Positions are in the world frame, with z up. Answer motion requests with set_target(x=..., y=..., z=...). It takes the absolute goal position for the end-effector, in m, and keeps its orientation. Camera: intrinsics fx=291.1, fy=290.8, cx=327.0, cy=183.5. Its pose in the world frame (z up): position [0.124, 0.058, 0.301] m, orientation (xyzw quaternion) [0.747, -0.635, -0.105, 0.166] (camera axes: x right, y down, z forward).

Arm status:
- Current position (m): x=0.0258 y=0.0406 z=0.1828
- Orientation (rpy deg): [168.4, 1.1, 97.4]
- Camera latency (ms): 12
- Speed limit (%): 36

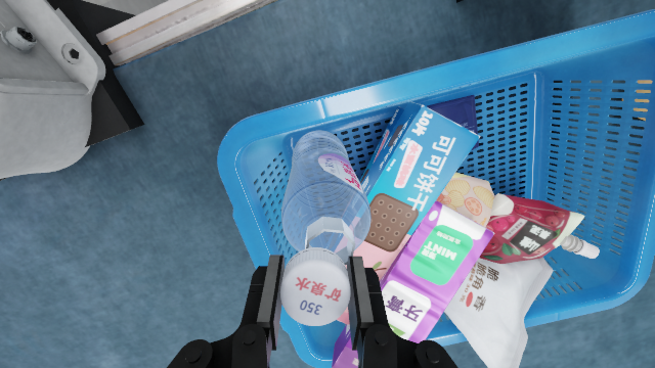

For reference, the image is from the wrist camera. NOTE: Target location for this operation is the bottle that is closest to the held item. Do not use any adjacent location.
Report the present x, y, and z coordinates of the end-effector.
x=0.0258 y=0.0406 z=0.1828
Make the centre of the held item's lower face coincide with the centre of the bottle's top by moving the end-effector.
set_target(x=0.0372, y=0.0347, z=0.1741)
